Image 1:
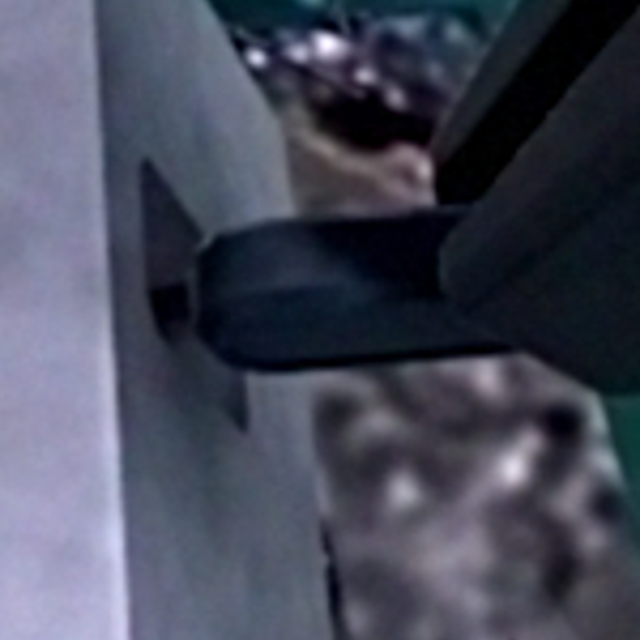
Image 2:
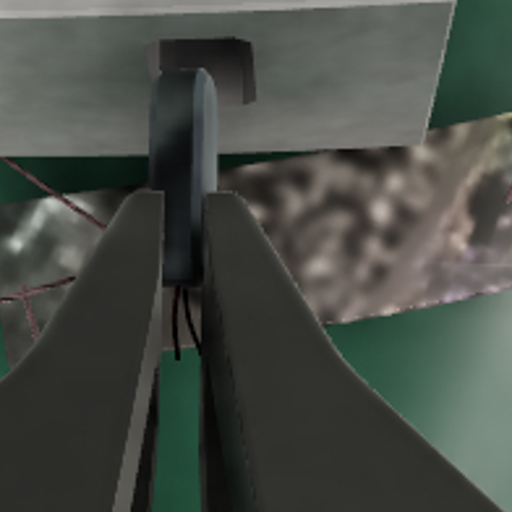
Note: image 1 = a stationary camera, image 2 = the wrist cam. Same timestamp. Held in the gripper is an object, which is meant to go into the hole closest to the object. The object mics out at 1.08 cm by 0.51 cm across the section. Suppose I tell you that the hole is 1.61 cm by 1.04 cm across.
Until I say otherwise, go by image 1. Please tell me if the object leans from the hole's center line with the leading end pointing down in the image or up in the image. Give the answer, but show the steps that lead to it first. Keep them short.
Leading end at [193, 305]
10 mm back along its center line: [384, 290]
If it were straight, that would be at [377, 269]
The difference has a component of 22.4 px down in the image
At about 19.13 px/mm, that's 22.4 / 19.13 = 1.2 mm
Its tail end leans asin(1.2 / 10) = 7° that way, so its leading end points up in the image
Answer: up
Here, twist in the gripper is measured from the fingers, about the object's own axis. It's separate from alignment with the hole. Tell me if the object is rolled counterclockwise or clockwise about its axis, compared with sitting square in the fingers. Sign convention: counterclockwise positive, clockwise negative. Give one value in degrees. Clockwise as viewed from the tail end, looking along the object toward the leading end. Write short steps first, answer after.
Across its leading end, its midline runs from [190, 261] to [195, 350]
Square in the fingers, that would run from [191, 266] to [194, 346]
So it's rolled about 11° counterclockwise
Answer: +11
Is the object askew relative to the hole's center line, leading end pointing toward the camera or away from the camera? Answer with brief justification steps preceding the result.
If it were straight, the object would be seen about 75° from end-on
It's seen about 84° from end-on
Its tail end leans 84 - 75 = 9° away from the camera, so its leading end points toward the camera
Answer: toward
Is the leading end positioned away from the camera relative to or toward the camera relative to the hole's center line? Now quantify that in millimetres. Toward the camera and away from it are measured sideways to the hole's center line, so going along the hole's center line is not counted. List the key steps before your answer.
Image 1: leading end at [193, 305], hole at [197, 300]
Image 2: leading end at [186, 69], hole at [202, 74]
Let g be the gap along the axis, d the offset away from image 1's camera, and s the offset downward in image 1
s ≈ 0.2 mm
In image 1 it looks -0.3 mm out along the axis: 0.96 g + 0.26 d = -0.3
In image 2 it looks -1.6 mm across the axis (right is positive): 0.56 d - 0.83 s = -1.6
Solving: g = 0.4 mm, d = -2.6 mm
Answer: toward, 2.6 mm
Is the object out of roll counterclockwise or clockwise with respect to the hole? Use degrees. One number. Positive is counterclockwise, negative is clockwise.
+5
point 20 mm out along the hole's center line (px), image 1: [560, 228]
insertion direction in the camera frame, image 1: [-0.98, 0.19, 0.06]
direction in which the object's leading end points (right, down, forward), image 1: [-0.99, 0.09, -0.11]
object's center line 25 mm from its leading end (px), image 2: [180, 323]
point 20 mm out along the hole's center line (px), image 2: [200, 266]
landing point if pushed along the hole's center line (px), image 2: [186, 66]
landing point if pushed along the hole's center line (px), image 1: [185, 307]
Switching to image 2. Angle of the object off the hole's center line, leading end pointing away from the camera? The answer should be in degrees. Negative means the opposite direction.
-11
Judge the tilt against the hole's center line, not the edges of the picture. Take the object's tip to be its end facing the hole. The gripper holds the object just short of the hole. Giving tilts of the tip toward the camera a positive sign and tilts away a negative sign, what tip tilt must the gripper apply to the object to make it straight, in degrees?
-11°
